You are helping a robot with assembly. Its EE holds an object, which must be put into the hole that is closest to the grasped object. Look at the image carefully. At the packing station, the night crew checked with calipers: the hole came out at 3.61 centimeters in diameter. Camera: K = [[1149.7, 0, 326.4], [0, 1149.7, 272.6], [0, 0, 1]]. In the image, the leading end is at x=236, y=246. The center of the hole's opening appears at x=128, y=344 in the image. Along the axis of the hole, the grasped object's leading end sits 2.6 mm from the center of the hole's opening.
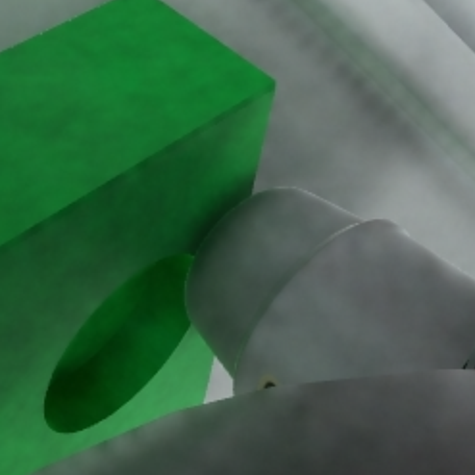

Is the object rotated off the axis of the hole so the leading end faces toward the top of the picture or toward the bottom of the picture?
Up
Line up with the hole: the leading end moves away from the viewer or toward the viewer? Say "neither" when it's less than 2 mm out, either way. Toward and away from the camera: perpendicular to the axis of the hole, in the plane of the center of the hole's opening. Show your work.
Leading end at x=236, y=246, hole at x=128, y=344
Gap along the axis ≈ 2.6 mm
Pushed straight in, it lands at x=224, y=238
Its miss has a component of 7.6 px away from the viewer
Scale that way ≈ 2.36 px/mm
Offset = 7.6 / 2.36 = 3.2 mm
So: Toward
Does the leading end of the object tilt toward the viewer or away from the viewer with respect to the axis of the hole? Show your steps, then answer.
If it were straight, the object would be seen about 68° from end-on
It's seen about 63° from end-on
Its back end leans 68 - 63 = 5° toward the viewer, so its leading end points away from the viewer
So: Away
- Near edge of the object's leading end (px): x=210, y=219
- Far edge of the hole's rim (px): x=163, y=365
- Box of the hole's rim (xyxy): [44, 253, 204, 433]
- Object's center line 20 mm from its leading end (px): x=321, y=318
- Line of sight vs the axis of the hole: 67°
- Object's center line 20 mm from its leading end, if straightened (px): x=327, y=316
